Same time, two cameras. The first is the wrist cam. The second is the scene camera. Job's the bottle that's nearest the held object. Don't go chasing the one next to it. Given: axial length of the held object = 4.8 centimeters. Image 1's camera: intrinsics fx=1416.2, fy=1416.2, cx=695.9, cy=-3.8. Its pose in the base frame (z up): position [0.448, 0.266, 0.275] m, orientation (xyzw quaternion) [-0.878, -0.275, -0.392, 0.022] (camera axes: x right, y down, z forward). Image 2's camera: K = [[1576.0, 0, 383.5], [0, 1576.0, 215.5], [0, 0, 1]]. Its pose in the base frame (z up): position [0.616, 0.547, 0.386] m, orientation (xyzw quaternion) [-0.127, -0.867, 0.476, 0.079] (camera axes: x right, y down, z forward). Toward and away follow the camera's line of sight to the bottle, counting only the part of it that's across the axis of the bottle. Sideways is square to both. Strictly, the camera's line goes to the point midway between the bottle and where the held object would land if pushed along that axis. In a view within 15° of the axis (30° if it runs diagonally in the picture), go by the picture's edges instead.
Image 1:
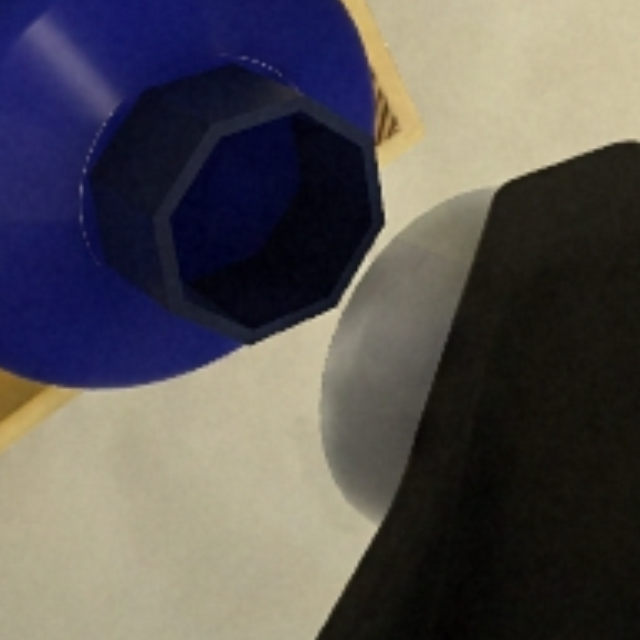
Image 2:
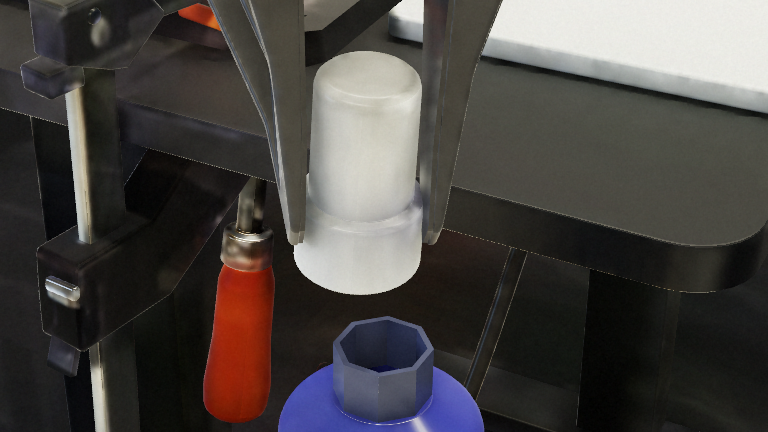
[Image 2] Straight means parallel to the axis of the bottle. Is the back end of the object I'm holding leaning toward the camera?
Yes.
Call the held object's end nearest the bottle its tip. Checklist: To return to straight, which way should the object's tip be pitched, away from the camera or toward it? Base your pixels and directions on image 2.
The tip should be pitched 3.7° toward the camera.
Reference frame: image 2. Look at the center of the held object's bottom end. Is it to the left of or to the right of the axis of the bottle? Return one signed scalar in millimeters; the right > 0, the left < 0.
-6.3
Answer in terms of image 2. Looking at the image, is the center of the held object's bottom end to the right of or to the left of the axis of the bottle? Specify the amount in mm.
Left, 6.3 mm
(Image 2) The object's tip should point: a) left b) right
b
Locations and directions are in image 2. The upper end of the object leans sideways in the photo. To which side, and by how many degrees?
Right, 2.0°
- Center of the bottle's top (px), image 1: (277, 221)
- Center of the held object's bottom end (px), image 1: (471, 359)
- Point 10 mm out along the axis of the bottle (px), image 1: (334, 254)
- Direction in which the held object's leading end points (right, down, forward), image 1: [-0.72, -0.11, 0.68]
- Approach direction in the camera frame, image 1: [-0.70, -0.18, 0.69]
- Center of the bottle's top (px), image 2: (383, 345)
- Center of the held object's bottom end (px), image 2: (357, 255)
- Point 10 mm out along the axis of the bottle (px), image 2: (383, 310)
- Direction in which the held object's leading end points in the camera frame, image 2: [-0.05, 0.81, 0.59]
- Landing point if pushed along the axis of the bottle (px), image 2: (356, 344)
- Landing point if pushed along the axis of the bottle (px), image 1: (313, 264)
